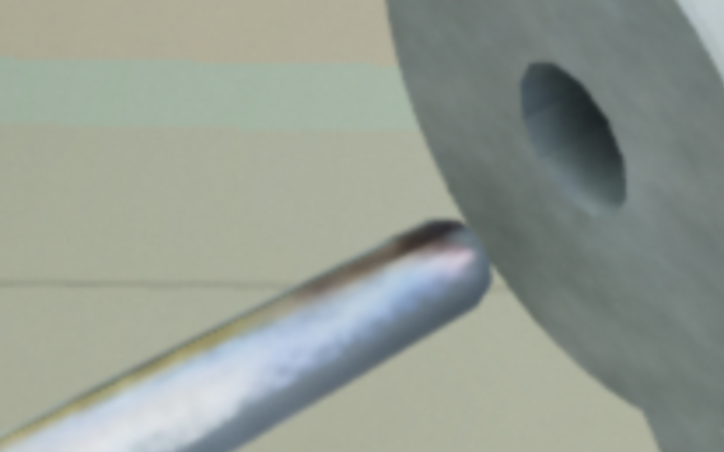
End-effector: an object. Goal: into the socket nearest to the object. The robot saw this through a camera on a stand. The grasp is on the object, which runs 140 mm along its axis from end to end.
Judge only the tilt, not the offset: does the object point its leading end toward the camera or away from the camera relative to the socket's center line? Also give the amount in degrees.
0°
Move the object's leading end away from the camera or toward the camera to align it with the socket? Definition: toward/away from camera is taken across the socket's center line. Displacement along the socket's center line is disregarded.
toward
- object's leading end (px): [474, 251]
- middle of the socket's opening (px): [572, 140]
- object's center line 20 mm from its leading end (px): [228, 385]
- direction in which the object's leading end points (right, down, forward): [0.73, -0.42, 0.54]
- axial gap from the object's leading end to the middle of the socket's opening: 5.6 mm
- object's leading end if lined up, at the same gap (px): [505, 175]
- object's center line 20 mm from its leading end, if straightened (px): [227, 385]
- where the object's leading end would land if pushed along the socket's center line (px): [538, 216]
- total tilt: 0°
